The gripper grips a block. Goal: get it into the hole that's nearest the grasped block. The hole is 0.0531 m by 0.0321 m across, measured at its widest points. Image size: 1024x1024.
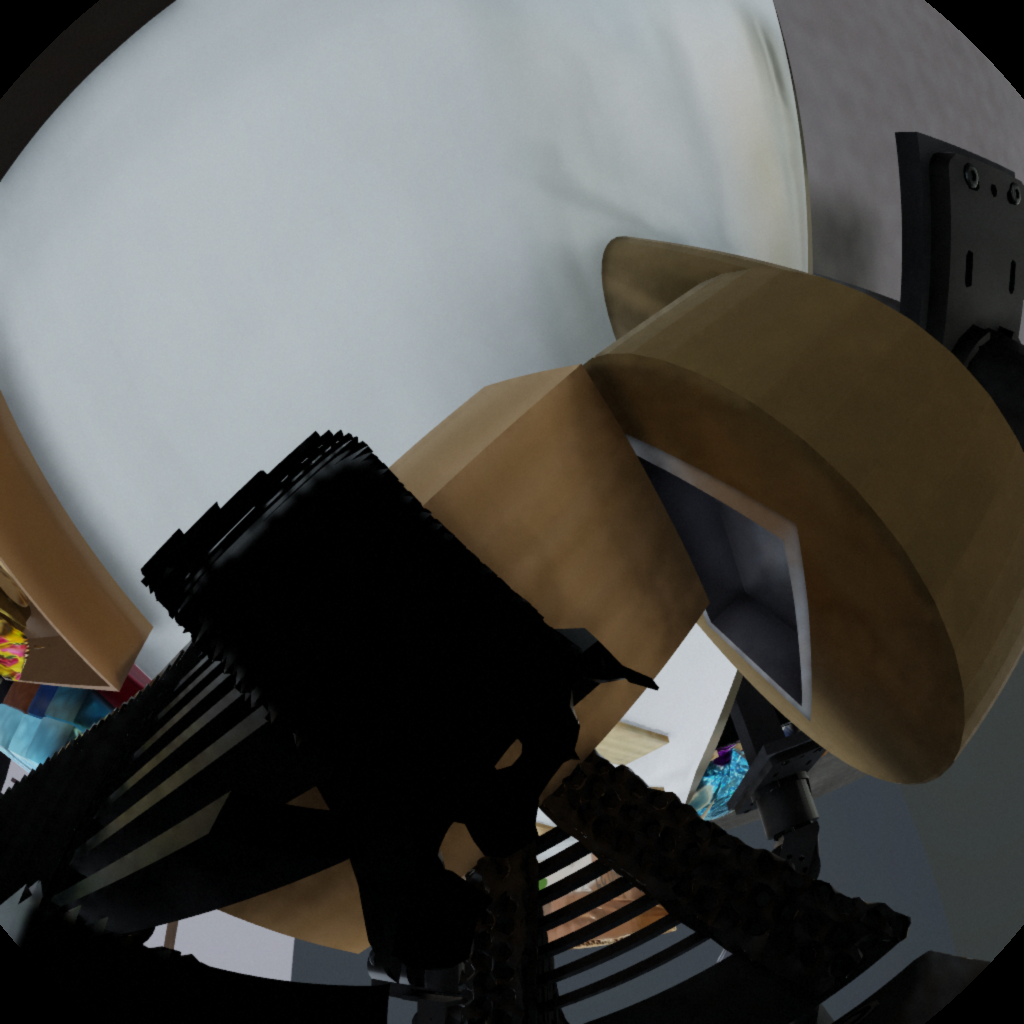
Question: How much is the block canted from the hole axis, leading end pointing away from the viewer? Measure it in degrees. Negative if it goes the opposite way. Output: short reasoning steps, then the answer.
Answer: If it were straight, the block would be seen about 78° from end-on
It's seen about 65° from end-on
Its rear end leans 78 - 65 = 13° toward the viewer, so its leading end points away from the viewer
Answer: 13
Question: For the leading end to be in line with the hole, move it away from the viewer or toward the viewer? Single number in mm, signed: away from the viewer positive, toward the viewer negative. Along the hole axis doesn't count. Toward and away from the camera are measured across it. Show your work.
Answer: Leading end at x=602, y=491, hole at x=735, y=596
Gap along the axis ≈ 6.3 mm
Pushed straight in, it lands at x=628, y=471
Its miss has a component of 2.1 px away from the viewer
Scale that way ≈ 1.55 px/mm
Offset = 2.1 / 1.55 = 1.4 mm
Answer: -1.4
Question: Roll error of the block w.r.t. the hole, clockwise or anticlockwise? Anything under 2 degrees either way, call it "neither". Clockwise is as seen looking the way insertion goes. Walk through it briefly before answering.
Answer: Across its leading end, its midline runs from x=526, y=373 to x=656, y=582
Matched to the hole, that would run from x=535, y=372 to x=646, y=578
So it's rolled about 6° anticlockwise
Answer: Anticlockwise
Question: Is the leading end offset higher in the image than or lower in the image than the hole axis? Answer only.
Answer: Higher
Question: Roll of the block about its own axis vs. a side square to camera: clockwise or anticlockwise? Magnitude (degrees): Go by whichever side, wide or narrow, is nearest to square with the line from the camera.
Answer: Clockwise, 33 degrees
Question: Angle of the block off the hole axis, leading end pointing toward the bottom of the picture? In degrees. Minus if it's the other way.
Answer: -10
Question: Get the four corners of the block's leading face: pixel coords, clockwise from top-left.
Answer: x=485, y=384, x=584, y=360, x=712, y=601, x=610, y=565
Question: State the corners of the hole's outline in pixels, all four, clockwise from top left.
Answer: x=633, y=452, x=784, y=539, x=802, y=708, x=710, y=622
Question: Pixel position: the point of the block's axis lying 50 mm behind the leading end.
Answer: x=402, y=699
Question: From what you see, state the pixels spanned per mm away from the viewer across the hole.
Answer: 1.8
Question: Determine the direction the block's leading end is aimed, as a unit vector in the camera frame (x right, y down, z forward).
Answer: [0.68, -0.68, 0.27]
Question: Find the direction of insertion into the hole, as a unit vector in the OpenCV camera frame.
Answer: [0.79, -0.62, 0.02]
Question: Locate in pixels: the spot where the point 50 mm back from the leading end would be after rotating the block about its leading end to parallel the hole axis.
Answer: x=390, y=656
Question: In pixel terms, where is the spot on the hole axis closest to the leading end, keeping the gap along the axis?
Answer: x=709, y=620
